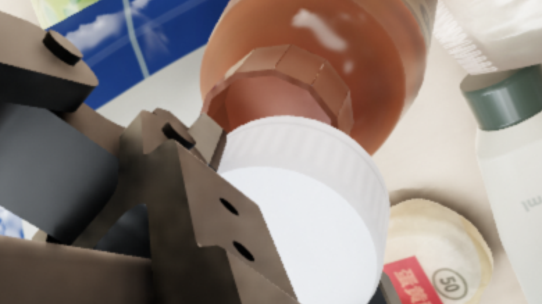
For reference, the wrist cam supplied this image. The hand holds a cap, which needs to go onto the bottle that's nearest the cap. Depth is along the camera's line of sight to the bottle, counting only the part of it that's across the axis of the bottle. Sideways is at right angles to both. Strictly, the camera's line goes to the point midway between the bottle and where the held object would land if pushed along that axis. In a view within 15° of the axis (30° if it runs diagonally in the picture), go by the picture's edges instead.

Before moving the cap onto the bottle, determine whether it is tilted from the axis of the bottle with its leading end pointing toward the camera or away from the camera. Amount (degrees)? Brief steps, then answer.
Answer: Leading end at (293, 202)
10 mm back along its center line: (283, 227)
If it were straight, that would be at (281, 227)
The difference has a component of 0.8 px toward the camera
At about 4.34 px/mm, that's 0.8 / 4.34 = 0.2 mm
Its rear end leans asin(0.2 / 10) = 1° that way, so its leading end points away from the camera
Final answer: 1 degree away
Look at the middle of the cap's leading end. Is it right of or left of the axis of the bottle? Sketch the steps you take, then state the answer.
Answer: Leading end at (293, 202), bottle at (267, 141)
Gap along the axis ≈ 15.5 mm
Pushed straight on, it lands at (308, 167)
Its miss has a component of 48.7 px right
Scale that way ≈ 4.55 px/mm
Offset = 48.7 / 4.55 = 10.7 mm
Final answer: Right
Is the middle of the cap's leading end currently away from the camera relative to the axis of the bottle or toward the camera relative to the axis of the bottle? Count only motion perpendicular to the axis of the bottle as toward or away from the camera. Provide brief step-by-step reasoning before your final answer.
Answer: Leading end at (293, 202), bottle at (267, 141)
Gap along the axis ≈ 15.5 mm
Pushed straight on, it lands at (308, 167)
Its miss has a component of 4.4 px away from the camera
Scale that way ≈ 3.99 px/mm
Offset = 4.4 / 3.99 = 1.1 mm
Final answer: Away
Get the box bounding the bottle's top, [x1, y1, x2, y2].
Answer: [196, 69, 342, 205]
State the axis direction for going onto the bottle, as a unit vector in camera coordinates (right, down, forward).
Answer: [0.25, -0.49, 0.83]
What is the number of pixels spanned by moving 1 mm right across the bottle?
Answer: 4.6
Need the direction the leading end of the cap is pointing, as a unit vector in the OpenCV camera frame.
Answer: [0.21, -0.49, 0.84]
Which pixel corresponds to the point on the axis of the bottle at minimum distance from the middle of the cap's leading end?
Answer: (248, 173)
